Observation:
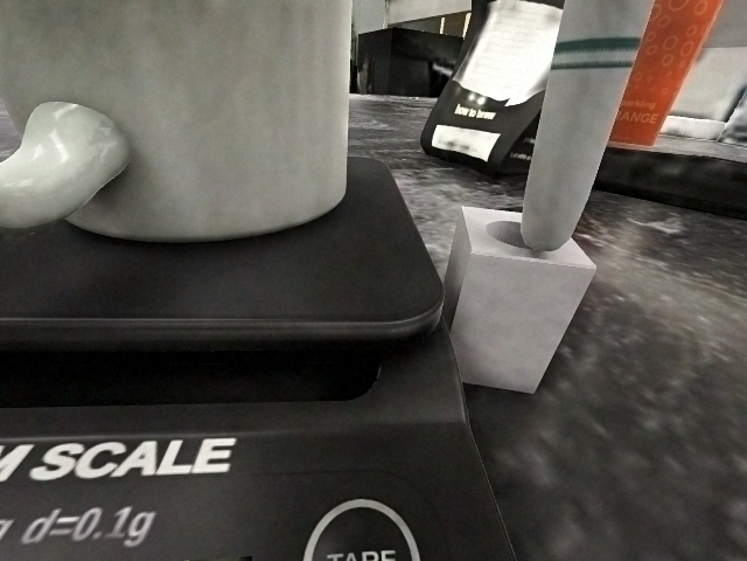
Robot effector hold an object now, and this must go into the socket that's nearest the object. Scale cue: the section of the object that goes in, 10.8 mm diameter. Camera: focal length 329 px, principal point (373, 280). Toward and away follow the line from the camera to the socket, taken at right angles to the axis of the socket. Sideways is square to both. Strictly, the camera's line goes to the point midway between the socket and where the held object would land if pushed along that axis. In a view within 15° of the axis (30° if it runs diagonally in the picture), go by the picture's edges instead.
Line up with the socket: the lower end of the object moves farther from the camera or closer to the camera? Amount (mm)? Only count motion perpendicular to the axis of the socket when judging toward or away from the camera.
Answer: 6.9 mm farther
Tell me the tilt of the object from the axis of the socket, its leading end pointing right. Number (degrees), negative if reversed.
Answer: 5
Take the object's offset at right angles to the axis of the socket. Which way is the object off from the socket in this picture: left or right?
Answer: right
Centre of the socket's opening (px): (519, 234)
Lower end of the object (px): (541, 247)
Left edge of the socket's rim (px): (486, 225)
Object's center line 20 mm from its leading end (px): (570, 138)
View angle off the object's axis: 67°
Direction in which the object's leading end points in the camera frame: [0.02, 0.85, 0.52]
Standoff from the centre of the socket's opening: 1.0 mm
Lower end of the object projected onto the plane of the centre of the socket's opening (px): (539, 251)
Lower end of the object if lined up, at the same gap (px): (521, 229)
